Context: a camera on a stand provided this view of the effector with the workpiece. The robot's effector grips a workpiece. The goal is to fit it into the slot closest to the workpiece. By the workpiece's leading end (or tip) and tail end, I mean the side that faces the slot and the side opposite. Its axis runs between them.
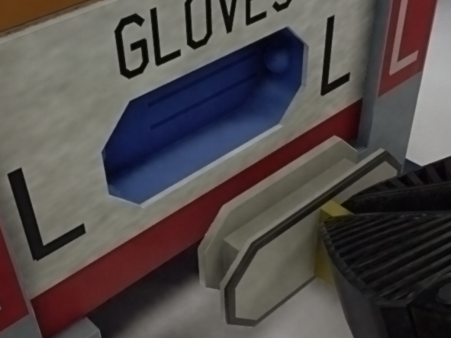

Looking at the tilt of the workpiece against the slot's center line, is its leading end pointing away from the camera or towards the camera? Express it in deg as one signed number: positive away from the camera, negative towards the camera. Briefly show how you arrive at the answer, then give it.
If it were straight, the workpiece would be seen about 61° from end-on
It's seen about 60° from end-on
Its tail end leans 61 - 60 = 1° towards the camera, so its leading end points away from the camera
Answer: +1

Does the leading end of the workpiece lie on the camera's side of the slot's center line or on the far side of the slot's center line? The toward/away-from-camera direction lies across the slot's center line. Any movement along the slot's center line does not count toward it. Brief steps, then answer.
Leading end at [279, 210], slot at [216, 115]
Gap along the axis ≈ 13.1 mm
Pushed straight in, it lands at [239, 184]
Its miss has a component of 55.2 px away from the camera
Scale that way ≈ 2.59 px/mm
Offset = 55.2 / 2.59 = 21.3 mm
Answer: far side
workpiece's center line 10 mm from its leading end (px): [312, 231]
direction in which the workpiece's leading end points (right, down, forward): [-0.69, -0.47, 0.55]
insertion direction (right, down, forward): [-0.70, -0.47, 0.54]
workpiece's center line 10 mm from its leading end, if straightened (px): [312, 231]
